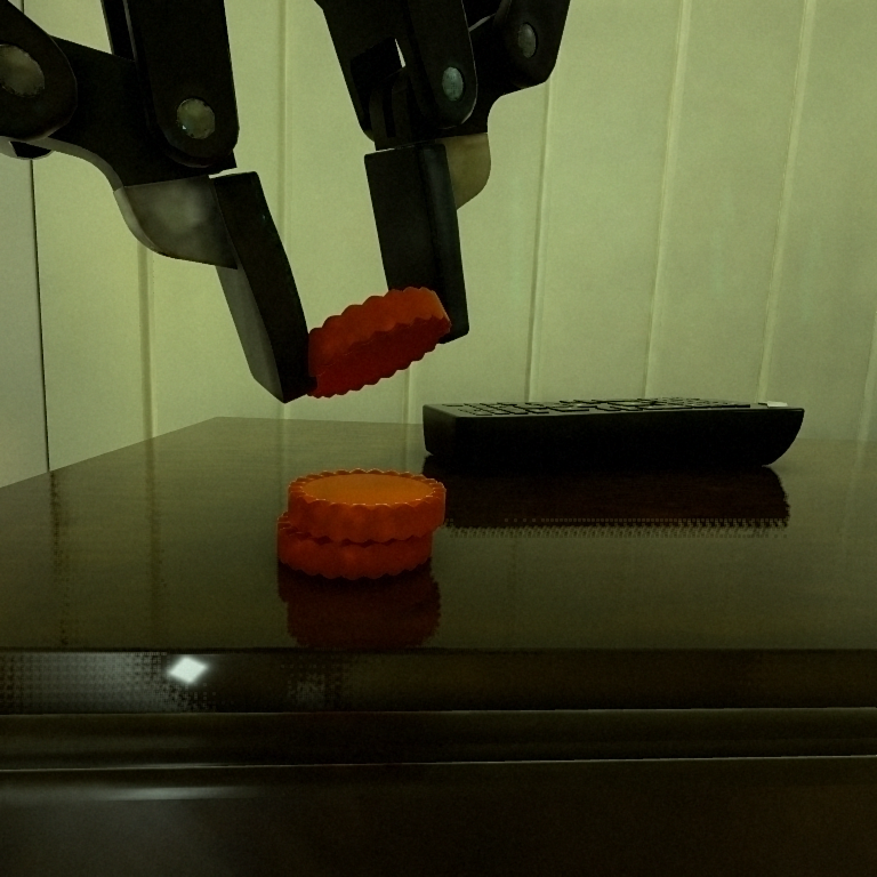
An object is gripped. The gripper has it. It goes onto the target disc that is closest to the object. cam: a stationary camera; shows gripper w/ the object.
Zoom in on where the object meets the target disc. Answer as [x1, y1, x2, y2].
[220, 240, 530, 550]
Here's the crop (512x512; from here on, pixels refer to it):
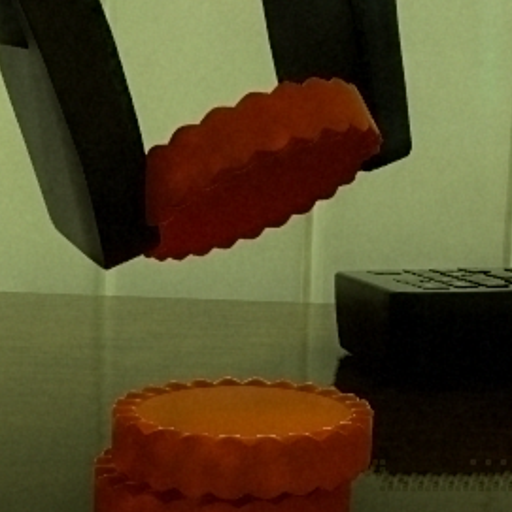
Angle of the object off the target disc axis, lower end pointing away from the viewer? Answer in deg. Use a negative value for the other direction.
-18
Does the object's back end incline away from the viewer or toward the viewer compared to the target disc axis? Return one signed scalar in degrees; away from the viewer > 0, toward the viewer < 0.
18
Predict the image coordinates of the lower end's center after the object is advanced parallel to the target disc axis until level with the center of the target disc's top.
(258, 403)
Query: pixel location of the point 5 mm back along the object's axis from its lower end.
(247, 164)
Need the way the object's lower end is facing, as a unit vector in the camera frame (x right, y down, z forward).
[0.44, 0.89, -0.09]
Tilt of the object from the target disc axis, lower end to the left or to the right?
right
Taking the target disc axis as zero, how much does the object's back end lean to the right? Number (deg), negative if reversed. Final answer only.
-27
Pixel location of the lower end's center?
(265, 201)
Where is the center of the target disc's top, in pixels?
(244, 403)
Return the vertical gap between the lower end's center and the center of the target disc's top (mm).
25.0
